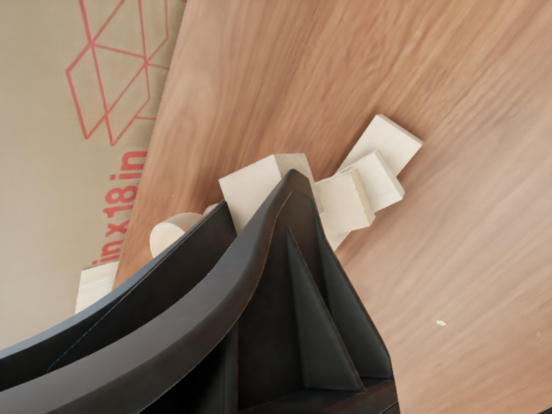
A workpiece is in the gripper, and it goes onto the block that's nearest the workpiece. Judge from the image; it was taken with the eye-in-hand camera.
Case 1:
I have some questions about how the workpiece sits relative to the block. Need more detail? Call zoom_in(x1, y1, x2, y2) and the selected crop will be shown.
zoom_in(220, 80, 450, 310)
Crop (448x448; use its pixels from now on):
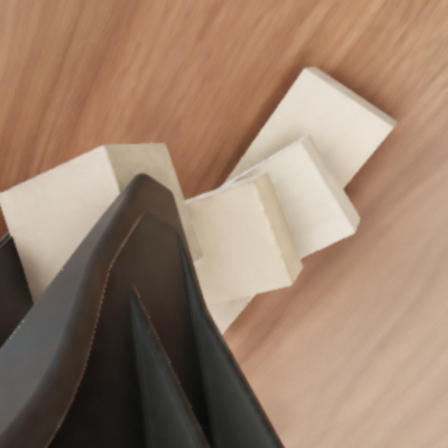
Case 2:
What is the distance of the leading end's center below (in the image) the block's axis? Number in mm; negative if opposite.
-10.8
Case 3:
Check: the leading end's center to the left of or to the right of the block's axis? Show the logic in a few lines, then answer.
Leading end at (132, 219), block at (222, 248)
Gap along the axis ≈ 19.8 mm
Pushed straight on, it lands at (164, 202)
Its miss has a component of 60.8 px to the left
Scale that way ≈ 3.51 px/mm
Offset = 60.8 / 3.51 = 17.3 mm
Answer: left
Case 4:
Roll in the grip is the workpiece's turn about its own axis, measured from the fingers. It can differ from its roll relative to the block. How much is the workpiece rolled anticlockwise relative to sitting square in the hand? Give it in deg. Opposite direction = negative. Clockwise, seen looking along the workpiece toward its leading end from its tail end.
1
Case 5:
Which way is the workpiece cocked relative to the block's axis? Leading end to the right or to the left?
right
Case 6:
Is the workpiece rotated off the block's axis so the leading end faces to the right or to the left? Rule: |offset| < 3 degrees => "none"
none
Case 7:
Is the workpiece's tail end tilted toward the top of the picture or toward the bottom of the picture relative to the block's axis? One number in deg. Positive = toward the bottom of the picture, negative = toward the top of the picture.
-6
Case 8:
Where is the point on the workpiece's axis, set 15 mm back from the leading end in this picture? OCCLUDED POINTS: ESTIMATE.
(101, 228)
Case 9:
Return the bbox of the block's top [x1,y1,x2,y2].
[157, 180, 293, 309]
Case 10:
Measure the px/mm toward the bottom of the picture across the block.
3.5
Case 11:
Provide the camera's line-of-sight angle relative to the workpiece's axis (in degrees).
29
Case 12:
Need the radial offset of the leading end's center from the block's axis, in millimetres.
20.4
